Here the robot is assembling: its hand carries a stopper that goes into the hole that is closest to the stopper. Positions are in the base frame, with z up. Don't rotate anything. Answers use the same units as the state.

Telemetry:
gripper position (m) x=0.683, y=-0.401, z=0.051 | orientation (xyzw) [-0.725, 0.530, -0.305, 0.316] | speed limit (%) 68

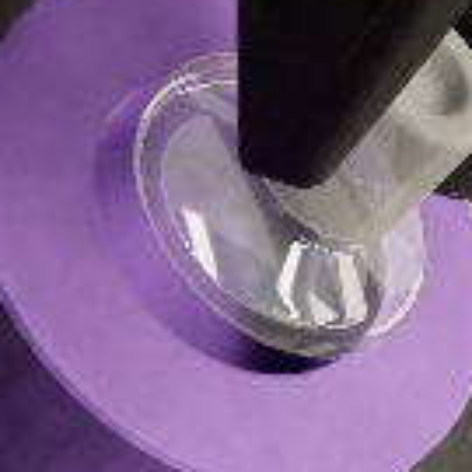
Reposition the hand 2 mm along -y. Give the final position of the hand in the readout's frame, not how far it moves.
x=0.683, y=-0.403, z=0.051
